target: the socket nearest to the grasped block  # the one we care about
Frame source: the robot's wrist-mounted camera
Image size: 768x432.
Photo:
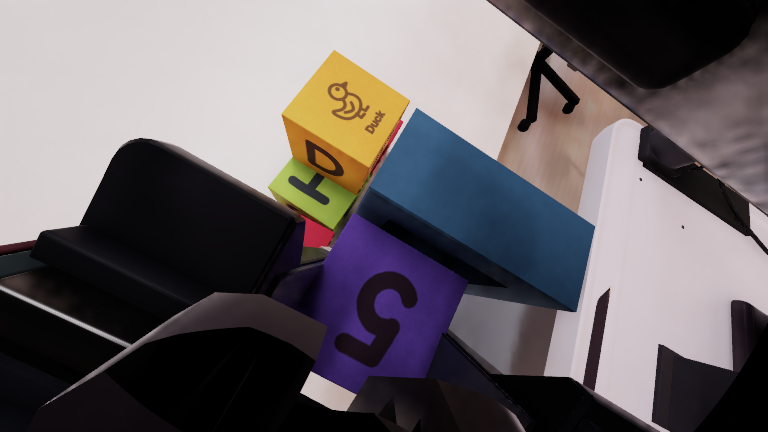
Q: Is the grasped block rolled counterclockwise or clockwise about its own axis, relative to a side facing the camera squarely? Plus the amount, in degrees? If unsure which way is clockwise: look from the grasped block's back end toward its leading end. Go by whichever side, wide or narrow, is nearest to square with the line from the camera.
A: clockwise, 12°
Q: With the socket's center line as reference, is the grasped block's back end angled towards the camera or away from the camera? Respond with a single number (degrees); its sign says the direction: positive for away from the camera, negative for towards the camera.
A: 4
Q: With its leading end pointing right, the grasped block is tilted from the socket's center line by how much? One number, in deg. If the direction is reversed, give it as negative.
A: 1
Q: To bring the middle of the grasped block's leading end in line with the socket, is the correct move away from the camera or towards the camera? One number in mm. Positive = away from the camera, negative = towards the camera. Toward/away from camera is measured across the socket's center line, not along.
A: 0.4
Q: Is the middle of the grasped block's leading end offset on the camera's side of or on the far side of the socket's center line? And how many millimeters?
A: camera's side, 0.4 mm
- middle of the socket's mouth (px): (423,257)
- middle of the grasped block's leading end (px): (395,248)
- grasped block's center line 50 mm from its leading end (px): (339,354)
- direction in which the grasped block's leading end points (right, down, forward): [0.48, -0.85, 0.23]
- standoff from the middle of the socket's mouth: 2.3 mm
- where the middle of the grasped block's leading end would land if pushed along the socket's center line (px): (397,244)
